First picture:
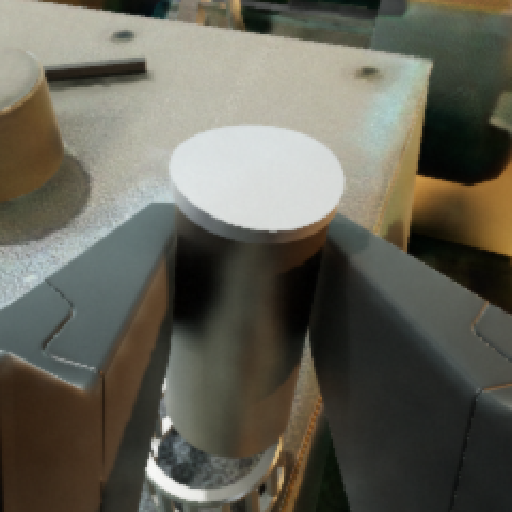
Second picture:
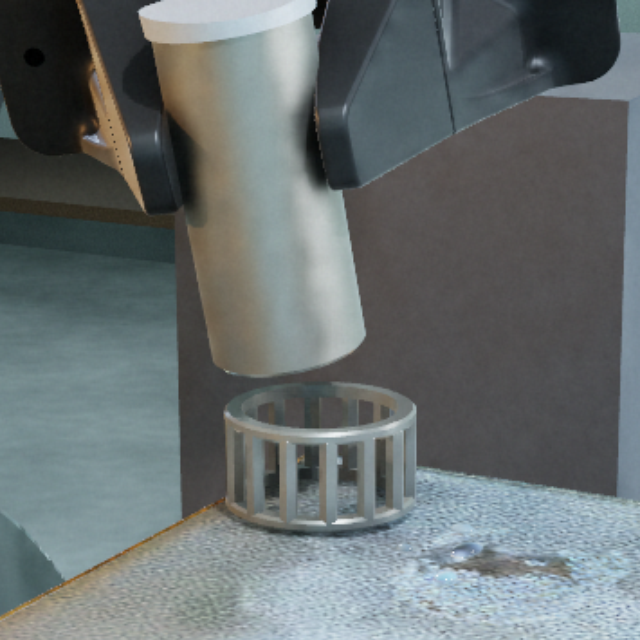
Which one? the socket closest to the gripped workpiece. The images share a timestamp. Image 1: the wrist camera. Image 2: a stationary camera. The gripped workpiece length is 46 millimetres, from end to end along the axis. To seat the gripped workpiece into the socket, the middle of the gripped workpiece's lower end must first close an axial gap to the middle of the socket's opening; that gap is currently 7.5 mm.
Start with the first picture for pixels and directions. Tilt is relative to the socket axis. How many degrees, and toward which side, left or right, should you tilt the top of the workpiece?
9.1 degrees, left
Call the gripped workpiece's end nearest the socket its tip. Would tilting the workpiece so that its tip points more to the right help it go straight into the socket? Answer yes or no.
yes
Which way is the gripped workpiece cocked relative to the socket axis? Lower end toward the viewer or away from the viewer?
Toward
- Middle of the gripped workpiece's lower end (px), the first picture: (227, 401)
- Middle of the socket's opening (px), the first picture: (207, 426)
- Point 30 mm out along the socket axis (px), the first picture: (188, 315)
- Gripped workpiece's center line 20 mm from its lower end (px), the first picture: (238, 313)
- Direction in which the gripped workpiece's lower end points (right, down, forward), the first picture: [-0.04, 0.84, 0.54]
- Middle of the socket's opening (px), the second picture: (320, 406)
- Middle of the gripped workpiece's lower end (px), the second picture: (289, 349)
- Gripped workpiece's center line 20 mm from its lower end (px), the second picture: (262, 200)
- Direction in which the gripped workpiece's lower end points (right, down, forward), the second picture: [0.17, 0.92, 0.36]
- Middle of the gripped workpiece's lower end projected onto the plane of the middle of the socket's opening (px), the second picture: (290, 406)
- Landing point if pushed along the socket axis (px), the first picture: (230, 426)
